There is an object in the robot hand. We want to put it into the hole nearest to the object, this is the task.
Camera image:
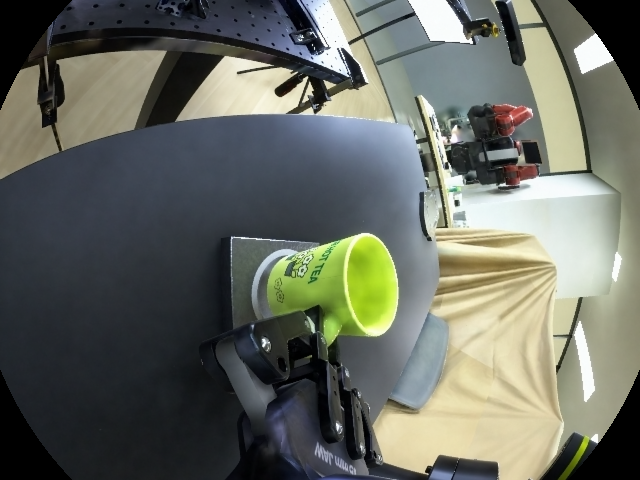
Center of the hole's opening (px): (287, 292)
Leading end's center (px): (298, 292)
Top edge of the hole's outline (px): (292, 255)
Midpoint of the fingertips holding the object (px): (316, 324)
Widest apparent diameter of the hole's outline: 74 px
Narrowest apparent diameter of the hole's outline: 55 px
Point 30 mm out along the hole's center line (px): (307, 294)
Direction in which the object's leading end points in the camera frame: [-0.73, 0.22, 0.65]
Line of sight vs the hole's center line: 42.9°
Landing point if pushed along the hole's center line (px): (287, 291)
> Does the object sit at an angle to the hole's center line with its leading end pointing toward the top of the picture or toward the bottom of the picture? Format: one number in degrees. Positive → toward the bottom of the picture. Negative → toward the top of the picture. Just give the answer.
8.5
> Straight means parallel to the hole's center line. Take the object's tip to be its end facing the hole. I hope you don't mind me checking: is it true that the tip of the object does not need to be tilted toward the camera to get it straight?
No
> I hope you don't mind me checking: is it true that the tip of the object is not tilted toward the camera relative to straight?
Yes
